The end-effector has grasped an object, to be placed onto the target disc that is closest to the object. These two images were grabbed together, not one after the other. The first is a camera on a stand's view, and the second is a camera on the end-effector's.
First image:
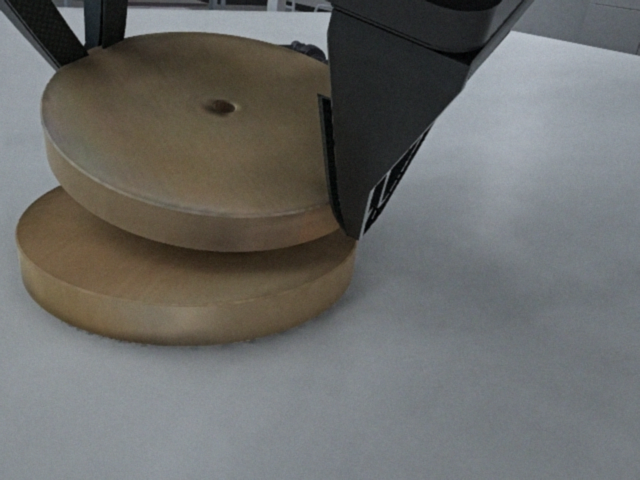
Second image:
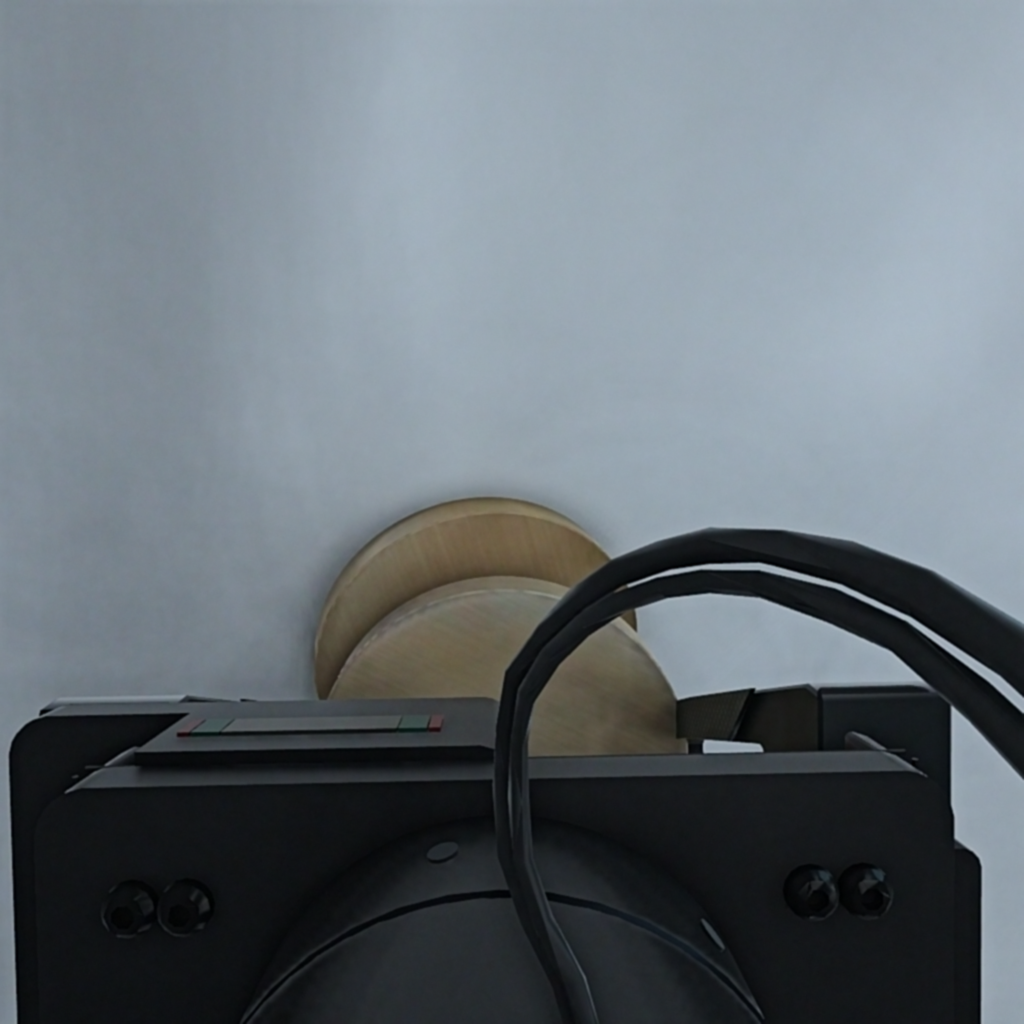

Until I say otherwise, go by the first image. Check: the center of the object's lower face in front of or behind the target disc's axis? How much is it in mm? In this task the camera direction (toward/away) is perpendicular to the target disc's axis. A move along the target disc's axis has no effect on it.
behind, 9.8 mm

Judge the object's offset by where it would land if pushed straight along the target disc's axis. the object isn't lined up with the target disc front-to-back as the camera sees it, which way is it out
back, away from the camera

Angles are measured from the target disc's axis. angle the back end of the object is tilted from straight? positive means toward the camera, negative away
+15.9°

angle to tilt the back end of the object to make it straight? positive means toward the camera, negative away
-15.9°

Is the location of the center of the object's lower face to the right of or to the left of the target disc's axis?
right

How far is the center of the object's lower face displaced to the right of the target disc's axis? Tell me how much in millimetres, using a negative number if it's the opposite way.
6.6
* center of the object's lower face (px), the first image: (221, 140)
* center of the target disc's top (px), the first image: (196, 215)
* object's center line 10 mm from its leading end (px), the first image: (224, 109)
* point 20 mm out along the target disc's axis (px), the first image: (196, 146)
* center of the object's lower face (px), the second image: (502, 744)
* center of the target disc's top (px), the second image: (484, 664)
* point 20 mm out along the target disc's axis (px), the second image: (500, 710)
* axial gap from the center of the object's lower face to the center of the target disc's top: 18.8 mm
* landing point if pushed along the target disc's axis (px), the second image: (487, 698)
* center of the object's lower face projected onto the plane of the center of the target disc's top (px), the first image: (220, 202)

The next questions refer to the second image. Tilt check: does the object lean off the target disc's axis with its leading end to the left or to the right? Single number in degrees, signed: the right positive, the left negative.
8.5

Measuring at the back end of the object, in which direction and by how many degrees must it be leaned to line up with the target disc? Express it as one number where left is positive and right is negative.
-8.5°
